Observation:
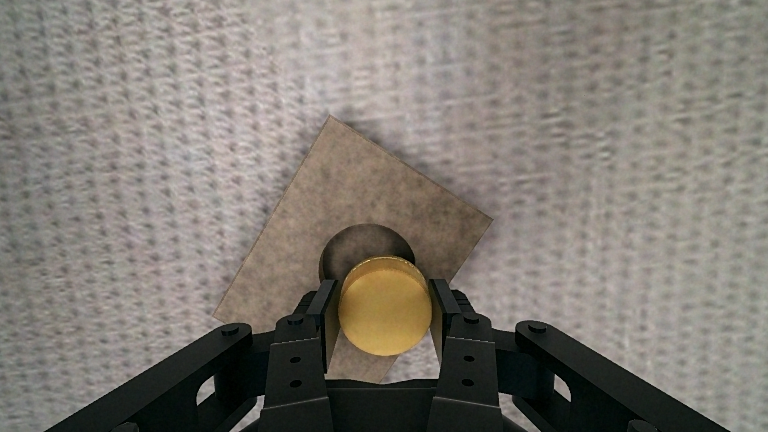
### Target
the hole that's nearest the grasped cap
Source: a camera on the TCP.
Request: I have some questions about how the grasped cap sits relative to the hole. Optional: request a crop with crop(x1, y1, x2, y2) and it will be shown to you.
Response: crop(260, 160, 510, 410)
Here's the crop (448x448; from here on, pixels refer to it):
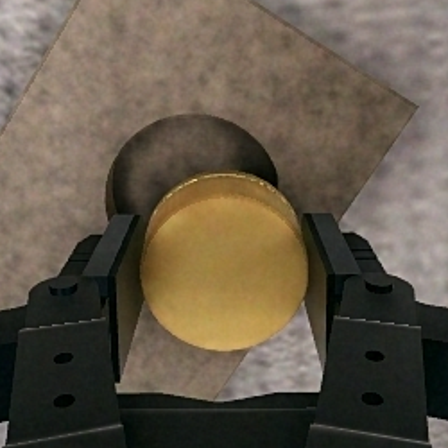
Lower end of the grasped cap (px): (223,244)
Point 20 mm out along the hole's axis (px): (189,229)
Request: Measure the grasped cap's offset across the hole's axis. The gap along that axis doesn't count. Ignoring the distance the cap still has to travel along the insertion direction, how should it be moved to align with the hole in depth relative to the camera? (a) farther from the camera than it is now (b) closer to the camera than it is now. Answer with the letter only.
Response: b
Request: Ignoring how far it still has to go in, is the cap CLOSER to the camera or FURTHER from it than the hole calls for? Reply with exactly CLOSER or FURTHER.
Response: FURTHER
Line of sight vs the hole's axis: 19 deg
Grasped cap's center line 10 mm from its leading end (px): (224,261)
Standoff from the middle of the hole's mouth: 3 mm
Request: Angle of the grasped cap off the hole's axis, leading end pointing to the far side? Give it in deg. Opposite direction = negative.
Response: -1
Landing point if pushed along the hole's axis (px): (223,240)
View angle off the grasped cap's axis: 24 deg
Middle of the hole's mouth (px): (193,200)
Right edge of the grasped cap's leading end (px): (301,247)
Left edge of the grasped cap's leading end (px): (145,241)
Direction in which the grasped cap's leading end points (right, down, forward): [-0.01, -0.19, 0.98]
